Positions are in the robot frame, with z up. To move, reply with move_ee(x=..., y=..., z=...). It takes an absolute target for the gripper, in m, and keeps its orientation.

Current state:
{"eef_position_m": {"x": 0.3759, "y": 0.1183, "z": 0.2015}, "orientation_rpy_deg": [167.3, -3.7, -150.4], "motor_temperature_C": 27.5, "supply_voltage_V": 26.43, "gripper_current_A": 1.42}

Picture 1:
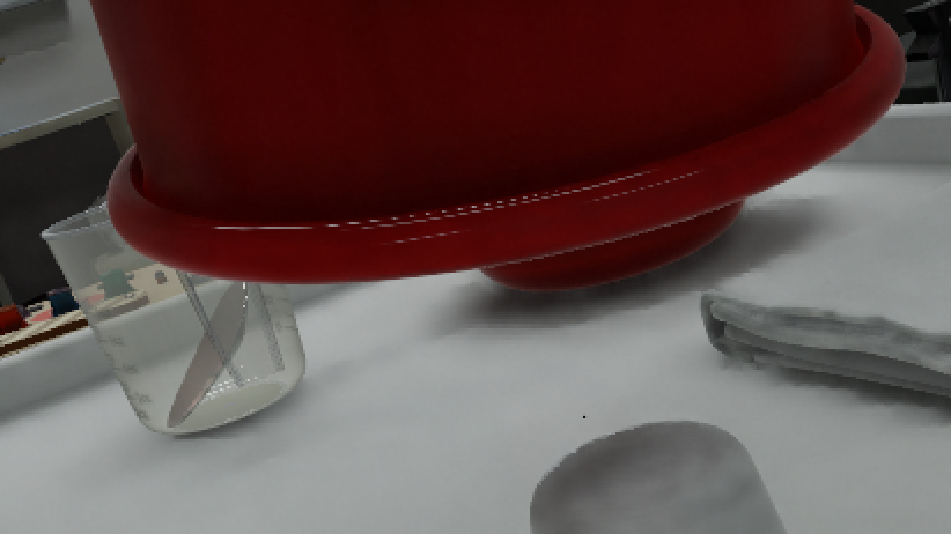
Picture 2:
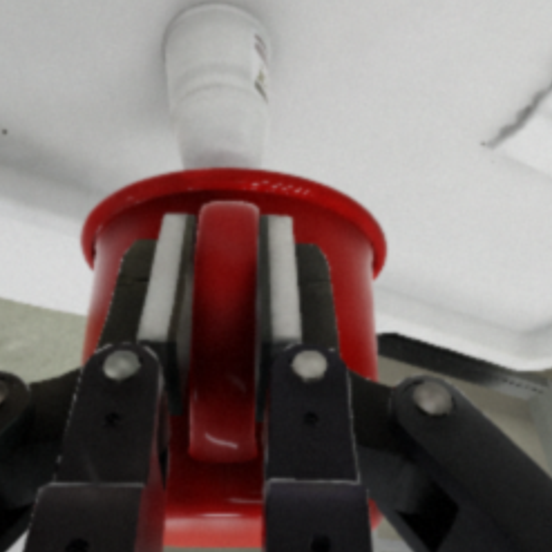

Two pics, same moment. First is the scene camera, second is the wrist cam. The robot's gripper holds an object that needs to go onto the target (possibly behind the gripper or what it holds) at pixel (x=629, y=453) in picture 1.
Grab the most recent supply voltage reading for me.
26.43 V
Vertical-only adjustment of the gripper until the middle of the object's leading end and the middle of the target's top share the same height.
move_ee(x=0.3759, y=0.1183, z=0.1610)
